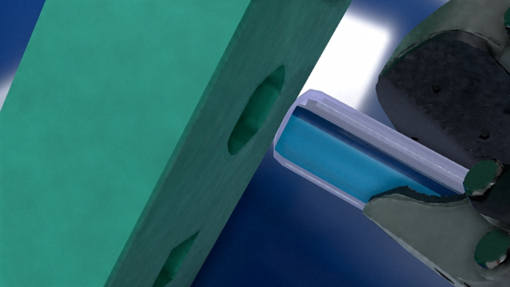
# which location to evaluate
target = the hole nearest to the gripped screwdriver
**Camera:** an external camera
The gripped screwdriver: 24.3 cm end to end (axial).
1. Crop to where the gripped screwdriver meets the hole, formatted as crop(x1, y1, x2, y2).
crop(210, 20, 460, 270)
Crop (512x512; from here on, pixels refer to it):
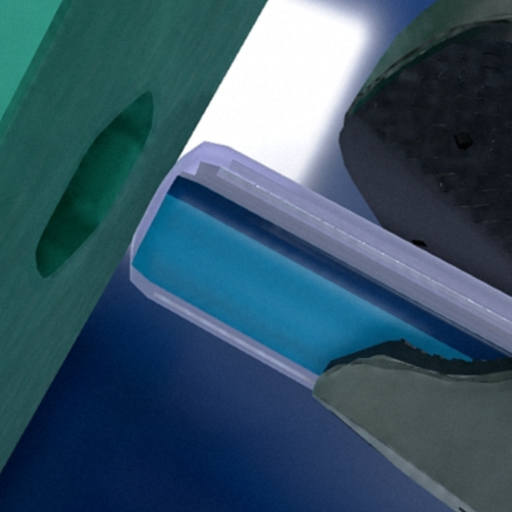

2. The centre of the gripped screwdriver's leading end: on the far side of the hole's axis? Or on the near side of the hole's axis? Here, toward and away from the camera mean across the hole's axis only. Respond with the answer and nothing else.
far side

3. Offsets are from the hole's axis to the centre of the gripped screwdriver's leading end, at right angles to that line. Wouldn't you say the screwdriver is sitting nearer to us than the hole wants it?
No

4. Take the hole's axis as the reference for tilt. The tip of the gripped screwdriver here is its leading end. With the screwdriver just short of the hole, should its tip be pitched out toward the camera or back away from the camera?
Back away from the camera

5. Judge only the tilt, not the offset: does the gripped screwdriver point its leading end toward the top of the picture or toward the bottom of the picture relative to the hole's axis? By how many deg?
3.0° down

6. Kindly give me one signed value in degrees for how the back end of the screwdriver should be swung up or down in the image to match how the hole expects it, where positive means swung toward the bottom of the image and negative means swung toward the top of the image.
+3.0°
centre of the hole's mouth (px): (96, 186)
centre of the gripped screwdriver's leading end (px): (154, 204)
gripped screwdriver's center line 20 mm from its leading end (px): (287, 277)
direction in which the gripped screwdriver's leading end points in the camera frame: [-0.86, -0.48, 0.15]
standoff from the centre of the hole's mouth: 7 mm
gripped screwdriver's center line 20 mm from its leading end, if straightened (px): (282, 284)
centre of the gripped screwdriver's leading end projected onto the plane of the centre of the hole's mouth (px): (109, 177)
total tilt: 4.1°
